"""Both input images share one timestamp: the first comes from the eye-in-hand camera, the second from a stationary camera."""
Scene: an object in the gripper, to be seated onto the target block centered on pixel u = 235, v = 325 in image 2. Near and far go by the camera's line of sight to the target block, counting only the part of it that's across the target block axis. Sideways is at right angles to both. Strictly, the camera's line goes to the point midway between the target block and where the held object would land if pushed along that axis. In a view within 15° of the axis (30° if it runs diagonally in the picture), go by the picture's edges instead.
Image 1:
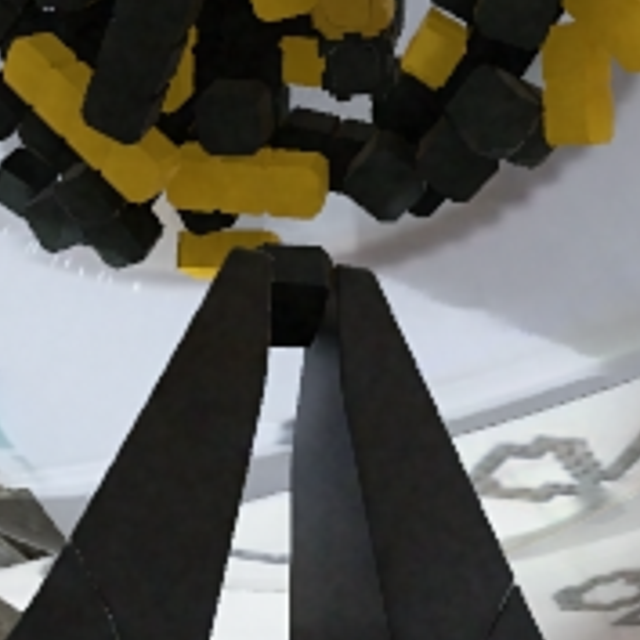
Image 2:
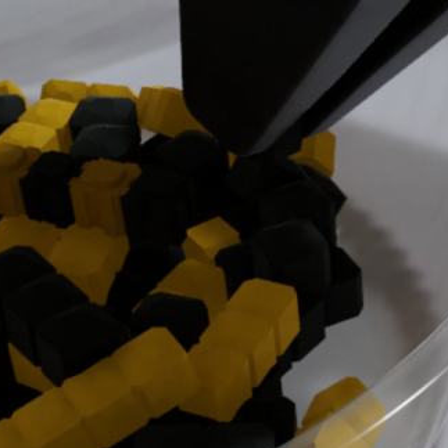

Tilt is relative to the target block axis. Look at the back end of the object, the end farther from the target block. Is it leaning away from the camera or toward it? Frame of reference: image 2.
Away
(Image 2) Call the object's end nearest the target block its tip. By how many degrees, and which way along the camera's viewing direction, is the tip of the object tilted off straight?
10° toward the camera
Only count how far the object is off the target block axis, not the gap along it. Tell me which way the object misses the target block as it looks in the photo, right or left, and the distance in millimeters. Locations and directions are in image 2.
Right, 5.1 millimeters
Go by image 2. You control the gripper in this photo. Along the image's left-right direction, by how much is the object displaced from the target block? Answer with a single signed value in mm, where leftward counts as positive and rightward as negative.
-5.1 mm
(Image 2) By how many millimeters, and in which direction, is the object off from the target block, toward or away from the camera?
9.7 mm away from the camera
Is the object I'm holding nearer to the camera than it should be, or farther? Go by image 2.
It's farther than it should be.
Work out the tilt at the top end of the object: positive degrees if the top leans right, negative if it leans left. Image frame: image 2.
+11°
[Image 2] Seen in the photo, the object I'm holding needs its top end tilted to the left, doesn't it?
Yes
